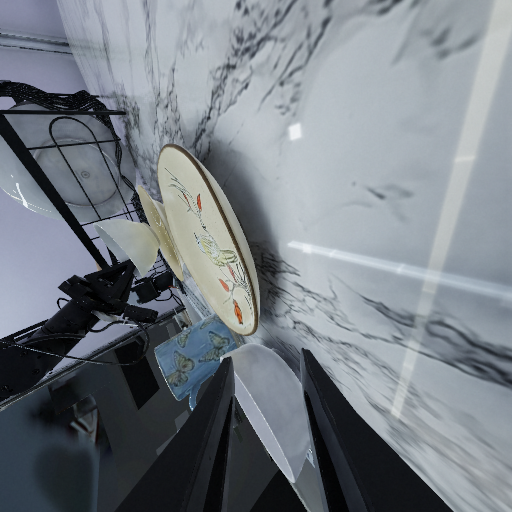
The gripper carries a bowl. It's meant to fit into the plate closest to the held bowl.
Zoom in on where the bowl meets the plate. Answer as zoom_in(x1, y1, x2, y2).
zoom_in(10, 110, 230, 330)
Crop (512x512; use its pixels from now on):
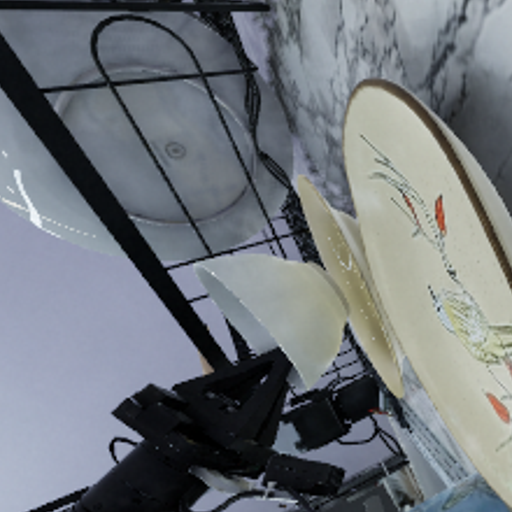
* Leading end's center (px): x=329, y=289
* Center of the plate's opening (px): x=349, y=295
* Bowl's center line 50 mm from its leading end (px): x=271, y=321
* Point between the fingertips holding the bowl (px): x=292, y=352
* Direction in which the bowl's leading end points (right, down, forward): [0.58, -0.57, 0.58]
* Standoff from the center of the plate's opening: 12 mm
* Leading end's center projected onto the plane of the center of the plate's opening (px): x=344, y=284
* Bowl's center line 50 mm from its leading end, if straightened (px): x=262, y=310

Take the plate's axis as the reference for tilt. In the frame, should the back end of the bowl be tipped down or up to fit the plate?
up

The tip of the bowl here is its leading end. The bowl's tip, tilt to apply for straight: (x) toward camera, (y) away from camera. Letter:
x

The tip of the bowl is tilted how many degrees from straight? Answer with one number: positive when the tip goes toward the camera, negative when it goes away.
-12°

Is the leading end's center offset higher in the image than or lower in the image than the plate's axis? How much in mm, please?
Higher, 10 mm

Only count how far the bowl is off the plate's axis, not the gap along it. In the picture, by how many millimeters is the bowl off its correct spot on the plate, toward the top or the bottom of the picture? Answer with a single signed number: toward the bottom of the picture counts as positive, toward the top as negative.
-10 mm
